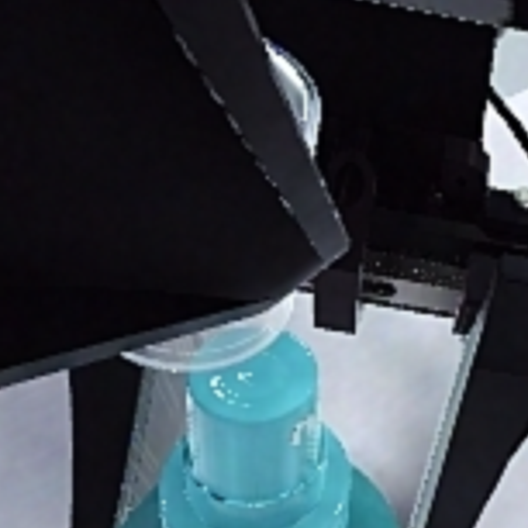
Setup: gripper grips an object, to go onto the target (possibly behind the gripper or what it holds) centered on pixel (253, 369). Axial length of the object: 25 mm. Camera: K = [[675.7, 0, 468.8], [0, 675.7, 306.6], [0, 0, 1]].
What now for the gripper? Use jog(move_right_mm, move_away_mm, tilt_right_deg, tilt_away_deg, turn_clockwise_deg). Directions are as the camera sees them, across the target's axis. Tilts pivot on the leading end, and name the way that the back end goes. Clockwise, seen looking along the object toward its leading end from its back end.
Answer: jog(5.5, -2.9, -6, 7, 0)

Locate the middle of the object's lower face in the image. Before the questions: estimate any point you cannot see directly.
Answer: (191, 289)

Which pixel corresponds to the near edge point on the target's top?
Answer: (260, 421)

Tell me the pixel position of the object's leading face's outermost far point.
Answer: (188, 219)

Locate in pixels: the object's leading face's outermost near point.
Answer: (195, 372)

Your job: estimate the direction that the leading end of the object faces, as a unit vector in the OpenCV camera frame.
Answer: [-0.31, 0.62, 0.72]

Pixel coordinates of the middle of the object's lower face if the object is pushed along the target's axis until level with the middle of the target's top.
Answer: (200, 356)

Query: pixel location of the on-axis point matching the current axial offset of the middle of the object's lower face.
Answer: (250, 304)
